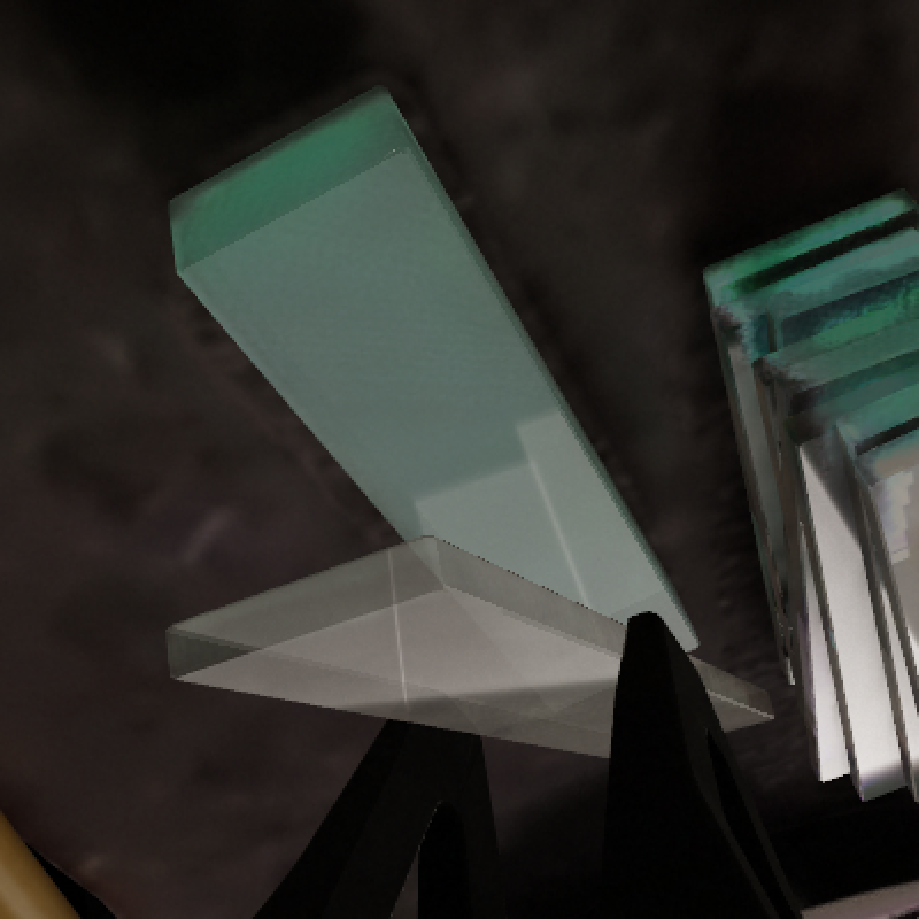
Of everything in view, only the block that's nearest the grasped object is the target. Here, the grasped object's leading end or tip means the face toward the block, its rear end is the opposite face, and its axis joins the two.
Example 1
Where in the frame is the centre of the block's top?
[498, 502]
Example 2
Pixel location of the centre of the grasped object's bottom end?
[552, 667]
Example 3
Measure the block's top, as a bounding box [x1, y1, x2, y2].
[169, 140, 704, 716]
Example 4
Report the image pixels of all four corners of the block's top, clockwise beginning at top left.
[169, 271], [408, 140], [704, 646], [551, 716]
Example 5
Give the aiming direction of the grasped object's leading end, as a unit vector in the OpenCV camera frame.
[-0.19, -0.91, 0.38]
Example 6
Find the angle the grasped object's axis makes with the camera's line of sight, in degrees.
78 degrees
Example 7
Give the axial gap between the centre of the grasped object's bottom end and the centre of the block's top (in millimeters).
32.0 mm
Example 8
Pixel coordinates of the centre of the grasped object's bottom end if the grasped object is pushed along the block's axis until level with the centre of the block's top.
[490, 487]
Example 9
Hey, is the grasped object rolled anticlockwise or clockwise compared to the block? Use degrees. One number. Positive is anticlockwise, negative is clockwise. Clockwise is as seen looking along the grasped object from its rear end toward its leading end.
7
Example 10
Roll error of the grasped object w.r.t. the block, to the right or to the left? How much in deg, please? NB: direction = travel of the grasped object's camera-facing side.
left, 7 degrees
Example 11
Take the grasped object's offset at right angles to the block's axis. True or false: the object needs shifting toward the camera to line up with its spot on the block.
False
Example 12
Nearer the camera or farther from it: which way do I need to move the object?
Farther from it.
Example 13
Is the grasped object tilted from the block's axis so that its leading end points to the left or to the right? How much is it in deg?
right, 7 degrees
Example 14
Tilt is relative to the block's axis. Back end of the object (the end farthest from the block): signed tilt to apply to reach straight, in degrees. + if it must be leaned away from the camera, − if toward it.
-20°
